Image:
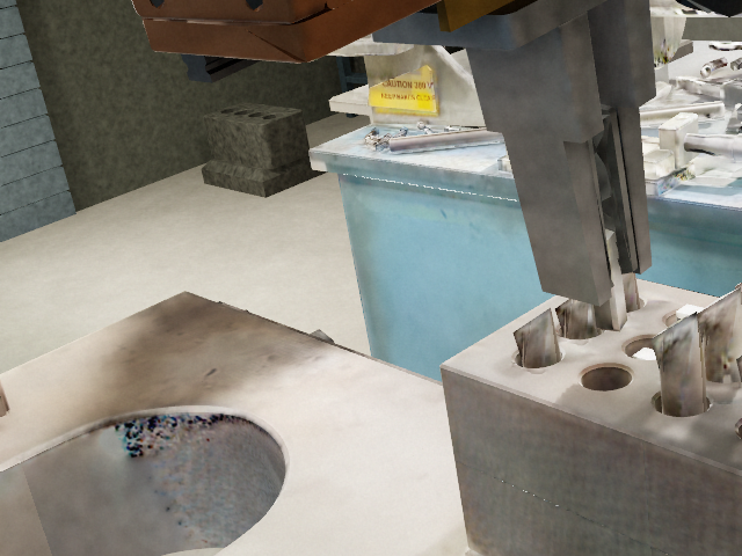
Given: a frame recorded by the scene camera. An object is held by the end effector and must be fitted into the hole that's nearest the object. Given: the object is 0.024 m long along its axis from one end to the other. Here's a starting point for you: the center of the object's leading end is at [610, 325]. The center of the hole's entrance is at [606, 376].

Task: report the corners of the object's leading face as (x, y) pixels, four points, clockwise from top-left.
[602, 317], [627, 320], [618, 334], [593, 331]
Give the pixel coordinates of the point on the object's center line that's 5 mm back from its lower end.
[607, 307]
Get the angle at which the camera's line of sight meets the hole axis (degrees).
61 degrees
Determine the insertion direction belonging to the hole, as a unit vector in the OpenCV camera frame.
[0.16, 0.91, 0.38]
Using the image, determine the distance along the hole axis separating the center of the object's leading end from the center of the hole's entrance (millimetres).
12 mm
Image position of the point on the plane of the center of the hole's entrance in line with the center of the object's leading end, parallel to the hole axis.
[614, 372]
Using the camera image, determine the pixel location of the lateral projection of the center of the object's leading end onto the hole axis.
[601, 330]
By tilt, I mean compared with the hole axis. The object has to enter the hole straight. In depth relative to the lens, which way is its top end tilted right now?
Toward the lens
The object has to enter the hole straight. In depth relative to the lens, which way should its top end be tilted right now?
Away from the lens
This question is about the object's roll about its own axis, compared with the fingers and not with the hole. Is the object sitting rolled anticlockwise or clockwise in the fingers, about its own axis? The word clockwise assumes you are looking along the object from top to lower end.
Anticlockwise
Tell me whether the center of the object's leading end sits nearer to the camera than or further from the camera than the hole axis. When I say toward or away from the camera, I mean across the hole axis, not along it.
Further
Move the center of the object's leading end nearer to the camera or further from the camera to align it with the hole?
Nearer
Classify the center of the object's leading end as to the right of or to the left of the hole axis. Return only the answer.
Right
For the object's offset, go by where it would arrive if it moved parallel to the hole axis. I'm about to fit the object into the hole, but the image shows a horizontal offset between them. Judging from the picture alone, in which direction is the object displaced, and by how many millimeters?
Right, 2 mm.
